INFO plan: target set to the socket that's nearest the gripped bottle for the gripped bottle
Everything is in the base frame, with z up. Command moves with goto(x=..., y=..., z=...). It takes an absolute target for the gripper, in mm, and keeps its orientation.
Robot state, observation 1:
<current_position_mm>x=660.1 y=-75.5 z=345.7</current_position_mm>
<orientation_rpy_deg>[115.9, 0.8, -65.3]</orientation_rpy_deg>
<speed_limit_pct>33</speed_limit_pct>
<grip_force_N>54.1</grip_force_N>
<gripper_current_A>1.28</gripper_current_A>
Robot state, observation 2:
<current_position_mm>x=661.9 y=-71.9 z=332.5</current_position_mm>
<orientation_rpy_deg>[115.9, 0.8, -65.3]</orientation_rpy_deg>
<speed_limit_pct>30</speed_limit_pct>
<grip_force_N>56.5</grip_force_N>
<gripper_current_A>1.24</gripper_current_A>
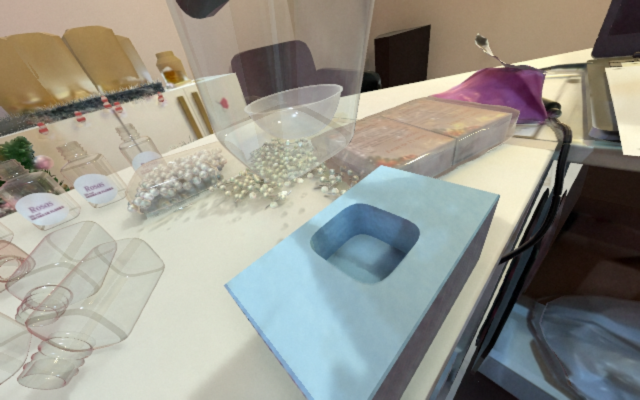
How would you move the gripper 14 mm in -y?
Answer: goto(x=661.9, y=-85.9, z=332.5)
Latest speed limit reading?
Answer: 30%
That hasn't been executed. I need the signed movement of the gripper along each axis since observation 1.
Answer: x=1.8 y=3.6 z=-13.2
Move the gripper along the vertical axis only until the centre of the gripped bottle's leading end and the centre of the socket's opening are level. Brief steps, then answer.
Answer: Now at x=661.9 y=-71.9 z=332.5
Move by x=0.0 y=0.0 z=-37.6
x: 661.9 + 0.0 = 661.9
y: -71.9 + 0.0 = -71.9
z: 332.5 - 37.6 = 294.9
Answer: goto(x=661.9, y=-71.9, z=294.9)
